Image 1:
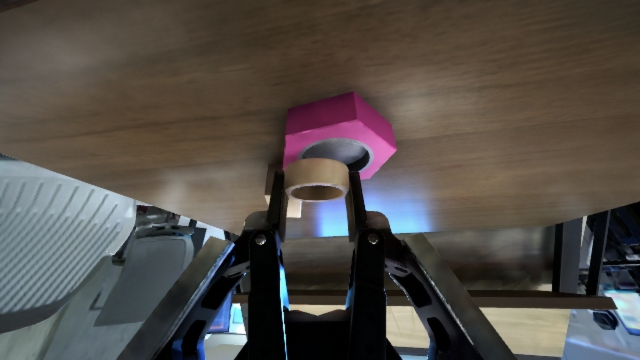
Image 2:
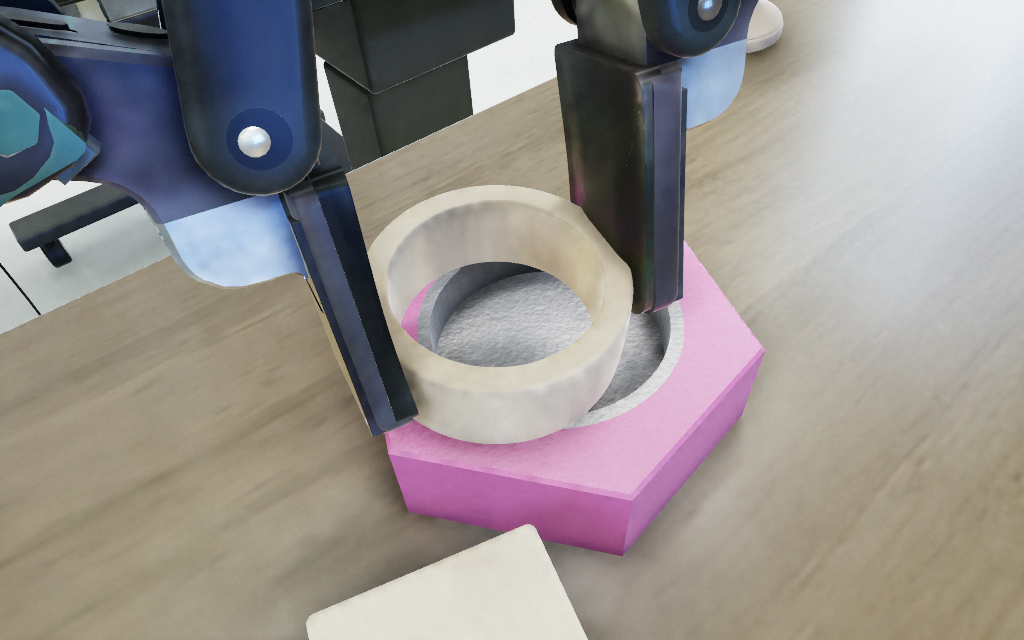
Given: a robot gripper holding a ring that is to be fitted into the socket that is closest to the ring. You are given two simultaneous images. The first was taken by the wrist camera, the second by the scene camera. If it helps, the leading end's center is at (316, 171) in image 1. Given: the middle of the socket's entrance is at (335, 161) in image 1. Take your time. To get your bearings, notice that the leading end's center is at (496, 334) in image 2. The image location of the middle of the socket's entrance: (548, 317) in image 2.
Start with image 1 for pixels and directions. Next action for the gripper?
Swing the ring's tail end 6° toward the viewer, pivoting on its leading end. Move the ring 12.2 mm to the right and 2.9 mm toward the viewer. Then slide it straight in.
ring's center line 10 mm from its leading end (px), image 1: (316, 186)
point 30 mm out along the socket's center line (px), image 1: (337, 206)
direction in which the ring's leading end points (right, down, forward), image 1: [-0.02, -0.94, 0.35]
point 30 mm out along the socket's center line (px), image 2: (547, 179)
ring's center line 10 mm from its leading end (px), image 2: (496, 296)
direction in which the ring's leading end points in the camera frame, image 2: [-0.01, 0.61, 0.79]
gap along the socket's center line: 5.6 mm
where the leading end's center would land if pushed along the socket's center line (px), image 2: (498, 356)
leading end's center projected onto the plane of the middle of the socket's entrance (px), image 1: (316, 164)
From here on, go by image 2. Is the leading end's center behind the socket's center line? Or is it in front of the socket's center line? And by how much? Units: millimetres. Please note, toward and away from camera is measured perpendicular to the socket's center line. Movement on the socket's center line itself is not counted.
8.5 mm in front
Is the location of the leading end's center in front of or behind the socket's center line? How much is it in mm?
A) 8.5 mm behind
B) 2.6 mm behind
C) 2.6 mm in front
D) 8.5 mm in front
D
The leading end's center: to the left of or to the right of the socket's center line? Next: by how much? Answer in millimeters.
9.2 mm left
